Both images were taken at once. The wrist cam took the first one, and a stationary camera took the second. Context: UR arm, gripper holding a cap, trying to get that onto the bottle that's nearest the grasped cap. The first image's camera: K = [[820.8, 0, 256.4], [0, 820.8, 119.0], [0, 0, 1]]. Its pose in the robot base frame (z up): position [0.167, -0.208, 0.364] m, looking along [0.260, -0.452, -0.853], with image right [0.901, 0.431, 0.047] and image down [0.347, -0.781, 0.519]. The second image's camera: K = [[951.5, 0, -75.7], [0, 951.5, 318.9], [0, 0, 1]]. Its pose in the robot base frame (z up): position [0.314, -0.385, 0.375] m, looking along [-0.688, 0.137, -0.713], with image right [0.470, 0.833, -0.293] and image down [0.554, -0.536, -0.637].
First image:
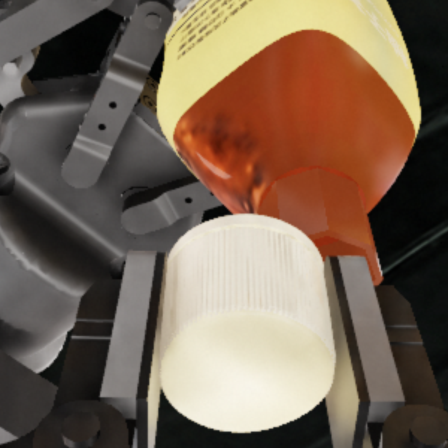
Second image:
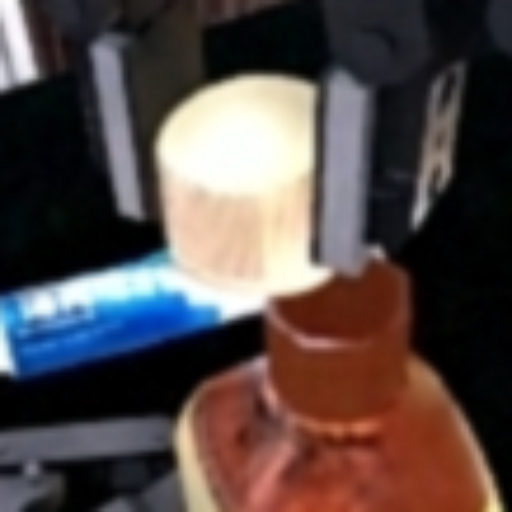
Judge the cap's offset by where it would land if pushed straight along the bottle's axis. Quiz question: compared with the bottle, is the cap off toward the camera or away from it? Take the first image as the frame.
Toward it
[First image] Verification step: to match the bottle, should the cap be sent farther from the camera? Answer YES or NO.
YES
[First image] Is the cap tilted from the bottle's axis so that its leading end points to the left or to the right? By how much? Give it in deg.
Right, 1 degree
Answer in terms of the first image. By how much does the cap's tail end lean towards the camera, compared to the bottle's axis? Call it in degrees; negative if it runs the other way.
+1
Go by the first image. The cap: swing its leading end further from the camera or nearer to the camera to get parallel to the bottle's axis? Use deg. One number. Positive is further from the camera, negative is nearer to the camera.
-1
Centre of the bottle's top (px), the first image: [322, 278]
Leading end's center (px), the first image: [245, 274]
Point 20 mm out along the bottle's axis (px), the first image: [335, 354]
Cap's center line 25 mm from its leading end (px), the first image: [248, 376]
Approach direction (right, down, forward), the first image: [-0.05, -0.52, 0.85]
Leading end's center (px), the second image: [258, 239]
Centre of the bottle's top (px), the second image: [336, 295]
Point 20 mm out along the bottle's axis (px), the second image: [337, 211]
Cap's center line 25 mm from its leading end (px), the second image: [250, 130]
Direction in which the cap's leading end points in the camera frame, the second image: [0.30, 0.65, 0.70]
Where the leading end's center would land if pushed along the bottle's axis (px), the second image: [259, 254]
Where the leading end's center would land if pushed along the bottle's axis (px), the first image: [245, 261]
